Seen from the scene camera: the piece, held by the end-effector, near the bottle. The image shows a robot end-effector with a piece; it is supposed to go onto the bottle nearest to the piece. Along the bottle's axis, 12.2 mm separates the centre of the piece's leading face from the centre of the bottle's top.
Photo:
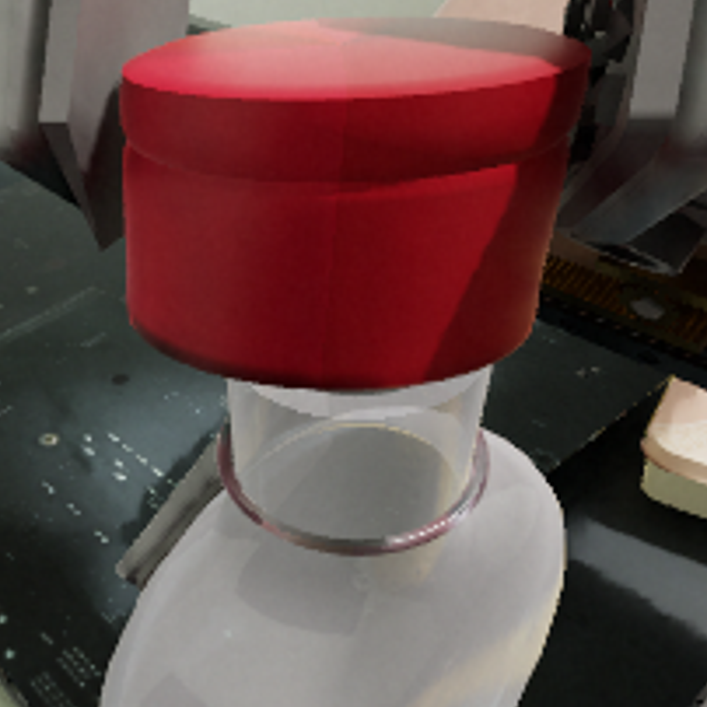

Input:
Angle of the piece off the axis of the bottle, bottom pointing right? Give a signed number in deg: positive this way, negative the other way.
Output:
-3.2
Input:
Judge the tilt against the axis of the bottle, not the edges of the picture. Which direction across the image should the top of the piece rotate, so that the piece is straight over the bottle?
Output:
Left
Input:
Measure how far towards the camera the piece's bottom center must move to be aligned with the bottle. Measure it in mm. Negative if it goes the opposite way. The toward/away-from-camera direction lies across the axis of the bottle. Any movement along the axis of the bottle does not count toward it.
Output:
-10.8
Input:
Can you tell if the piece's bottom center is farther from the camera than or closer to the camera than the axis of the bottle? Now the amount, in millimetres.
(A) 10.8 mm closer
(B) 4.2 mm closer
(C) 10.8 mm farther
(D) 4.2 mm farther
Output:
A
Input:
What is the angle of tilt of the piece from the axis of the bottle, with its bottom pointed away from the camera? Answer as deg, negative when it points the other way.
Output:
-13.3
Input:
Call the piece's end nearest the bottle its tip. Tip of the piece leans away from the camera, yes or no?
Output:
No
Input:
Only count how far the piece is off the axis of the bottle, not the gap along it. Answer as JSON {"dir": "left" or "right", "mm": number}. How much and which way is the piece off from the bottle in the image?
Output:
{"dir": "left", "mm": 3.2}
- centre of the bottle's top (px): [354, 328]
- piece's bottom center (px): [316, 293]
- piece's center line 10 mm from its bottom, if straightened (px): [318, 178]
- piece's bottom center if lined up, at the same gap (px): [360, 217]
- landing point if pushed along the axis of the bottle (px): [314, 404]
